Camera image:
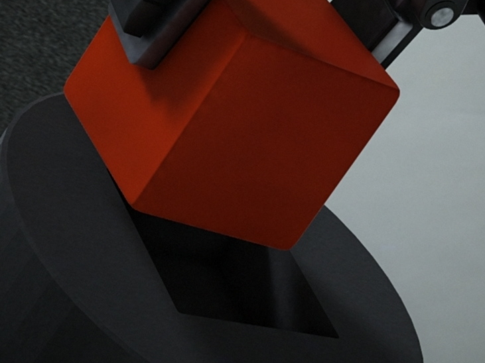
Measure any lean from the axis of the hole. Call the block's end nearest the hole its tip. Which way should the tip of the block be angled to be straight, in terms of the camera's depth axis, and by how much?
Away from the camera, 5°
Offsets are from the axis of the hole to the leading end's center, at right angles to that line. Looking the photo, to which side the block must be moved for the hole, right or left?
Right
